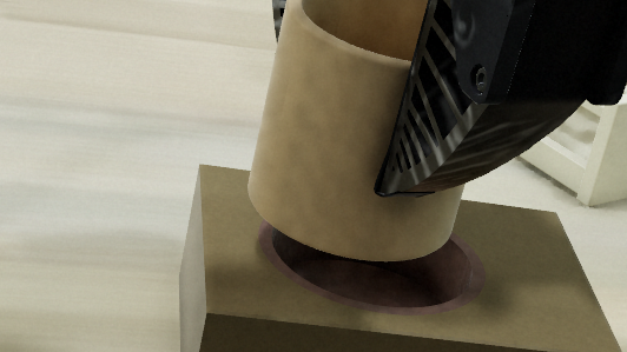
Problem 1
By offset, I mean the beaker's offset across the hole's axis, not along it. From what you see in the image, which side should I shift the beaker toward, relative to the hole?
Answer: The right
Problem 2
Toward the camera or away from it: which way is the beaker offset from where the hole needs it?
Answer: Toward
